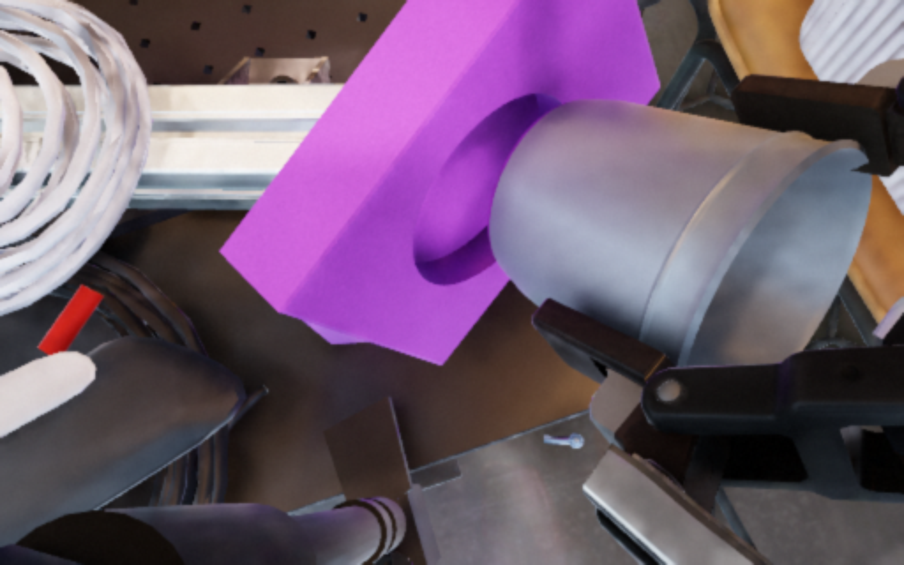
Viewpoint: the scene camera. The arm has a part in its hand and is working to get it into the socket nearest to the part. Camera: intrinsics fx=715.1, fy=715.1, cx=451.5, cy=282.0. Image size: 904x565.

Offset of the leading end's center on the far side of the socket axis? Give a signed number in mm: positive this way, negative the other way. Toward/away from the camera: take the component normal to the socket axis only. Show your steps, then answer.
Leading end at (555, 192), socket at (495, 195)
Gap along the axis ≈ 11.6 mm
Pushed straight in, it lands at (527, 172)
Its miss has a component of 13.0 px away from the camera
Scale that way ≈ 1.56 px/mm
Offset = 13.0 / 1.56 = 8.3 mm
Answer: 8.3
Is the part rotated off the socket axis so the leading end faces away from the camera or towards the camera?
away
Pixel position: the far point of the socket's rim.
(534, 220)
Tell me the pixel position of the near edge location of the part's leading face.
(504, 156)
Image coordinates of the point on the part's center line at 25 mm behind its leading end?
(621, 224)
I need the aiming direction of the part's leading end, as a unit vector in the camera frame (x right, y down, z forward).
[-0.64, -0.43, 0.64]
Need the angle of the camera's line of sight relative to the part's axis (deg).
54
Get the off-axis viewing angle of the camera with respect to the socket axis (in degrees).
61
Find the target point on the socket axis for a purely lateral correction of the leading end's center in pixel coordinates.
(524, 215)
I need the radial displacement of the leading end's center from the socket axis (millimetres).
13.8
